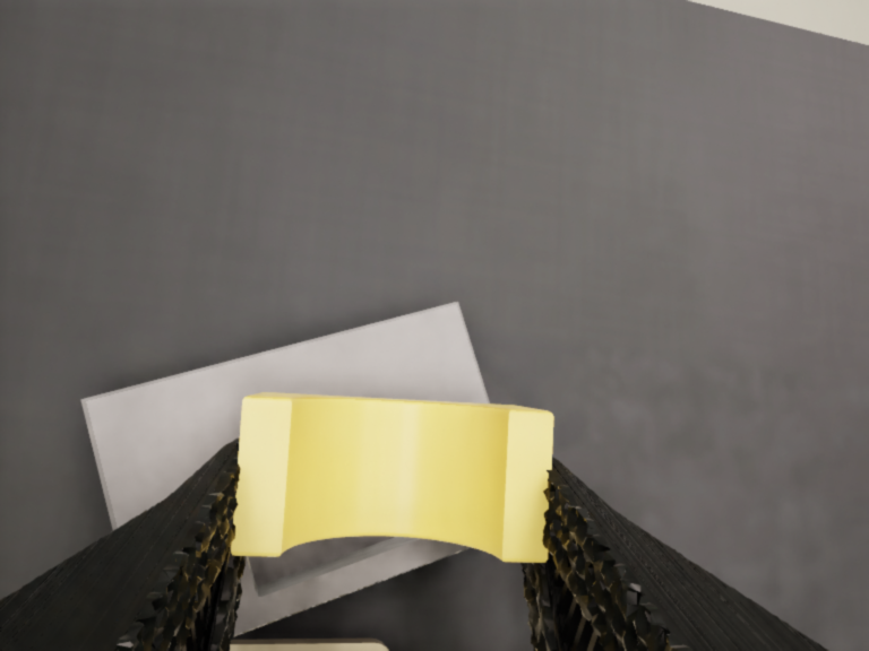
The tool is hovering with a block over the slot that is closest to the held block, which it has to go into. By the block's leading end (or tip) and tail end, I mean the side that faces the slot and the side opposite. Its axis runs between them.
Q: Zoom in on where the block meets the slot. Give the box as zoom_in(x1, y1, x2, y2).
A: zoom_in(90, 151, 590, 651)
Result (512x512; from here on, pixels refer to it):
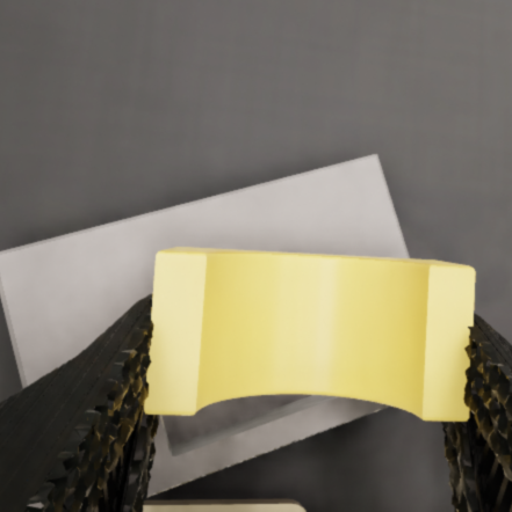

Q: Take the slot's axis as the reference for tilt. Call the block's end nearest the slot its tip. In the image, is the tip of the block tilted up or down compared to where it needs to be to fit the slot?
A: up

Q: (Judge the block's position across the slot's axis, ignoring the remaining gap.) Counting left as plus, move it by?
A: 2.8 mm

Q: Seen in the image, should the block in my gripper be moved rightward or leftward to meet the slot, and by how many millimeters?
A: Leftward, 2.8 mm

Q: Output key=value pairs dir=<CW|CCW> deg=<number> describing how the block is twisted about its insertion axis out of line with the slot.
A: dir=CW deg=19

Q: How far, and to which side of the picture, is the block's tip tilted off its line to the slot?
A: 7° to the right

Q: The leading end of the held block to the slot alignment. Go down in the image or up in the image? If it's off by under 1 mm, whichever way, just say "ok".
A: down

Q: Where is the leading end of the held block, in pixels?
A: (305, 319)

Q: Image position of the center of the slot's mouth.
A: (275, 355)

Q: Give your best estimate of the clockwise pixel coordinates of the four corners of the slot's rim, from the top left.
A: (138, 334), (367, 263), (401, 374), (171, 458)

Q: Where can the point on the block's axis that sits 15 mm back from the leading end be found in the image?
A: (310, 328)

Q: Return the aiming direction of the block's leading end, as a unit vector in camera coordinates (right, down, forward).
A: [-0.13, 0.07, 0.99]

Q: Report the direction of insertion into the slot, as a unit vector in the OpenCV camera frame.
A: [-0.25, 0.19, 0.95]

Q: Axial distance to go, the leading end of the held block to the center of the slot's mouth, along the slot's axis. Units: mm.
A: Unclear from nearly end-on: probably 9 to 28 mm. A look from the side would settle it.

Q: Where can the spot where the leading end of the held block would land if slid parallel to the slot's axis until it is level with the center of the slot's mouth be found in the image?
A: (287, 319)
